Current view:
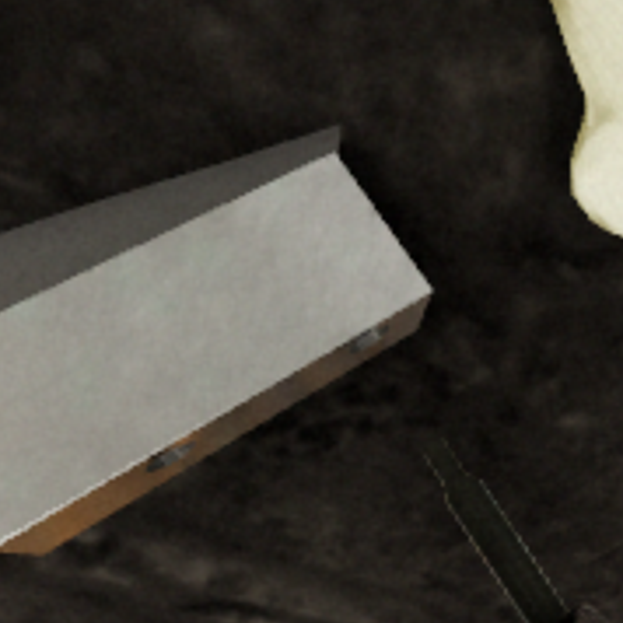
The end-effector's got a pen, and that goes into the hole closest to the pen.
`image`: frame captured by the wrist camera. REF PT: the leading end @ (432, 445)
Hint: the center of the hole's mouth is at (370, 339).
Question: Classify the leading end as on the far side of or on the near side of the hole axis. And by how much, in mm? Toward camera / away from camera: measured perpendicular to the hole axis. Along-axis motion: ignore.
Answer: Can't tell exactly from this view: probably between 2.0 mm to the near side and 13.0 mm to the far side. A closer look or another angle would help.
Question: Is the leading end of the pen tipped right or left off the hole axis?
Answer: Right
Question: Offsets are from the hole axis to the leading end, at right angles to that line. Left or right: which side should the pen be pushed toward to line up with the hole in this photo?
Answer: right
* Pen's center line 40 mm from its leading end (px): (524, 582)
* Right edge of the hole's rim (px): (390, 326)
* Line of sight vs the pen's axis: 78°
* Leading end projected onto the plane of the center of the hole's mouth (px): (360, 349)
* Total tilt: 9°
